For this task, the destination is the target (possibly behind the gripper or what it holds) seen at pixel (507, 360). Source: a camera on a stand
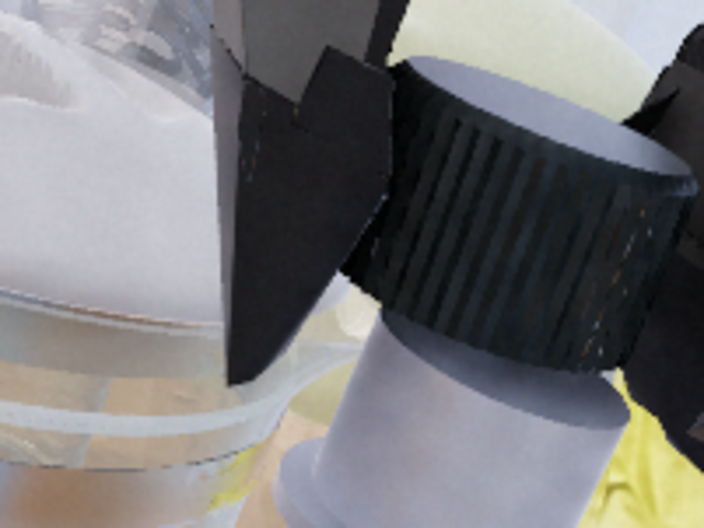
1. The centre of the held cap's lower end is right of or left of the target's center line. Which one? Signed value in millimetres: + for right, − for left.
-4.7
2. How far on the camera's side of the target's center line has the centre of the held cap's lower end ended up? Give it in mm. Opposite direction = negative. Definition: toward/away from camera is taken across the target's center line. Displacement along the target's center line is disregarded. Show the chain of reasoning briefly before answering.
Lower end at (481, 300), target at (507, 360)
Gap along the axis ≈ 2.8 mm
Pushed straight on, it lands at (470, 325)
Its miss has a component of 16.1 px away from the camera
Scale that way ≈ 2.83 px/mm
Offset = 16.1 / 2.83 = 5.7 mm
Answer: -5.7
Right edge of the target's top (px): (632, 416)
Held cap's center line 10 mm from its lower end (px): (516, 206)
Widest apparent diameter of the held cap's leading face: 322 px
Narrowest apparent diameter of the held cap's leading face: 86 px
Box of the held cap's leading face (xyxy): [326, 233, 629, 374]
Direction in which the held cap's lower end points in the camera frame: [-0.37, 0.88, 0.30]
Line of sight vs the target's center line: 74°
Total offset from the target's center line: 7.4 mm
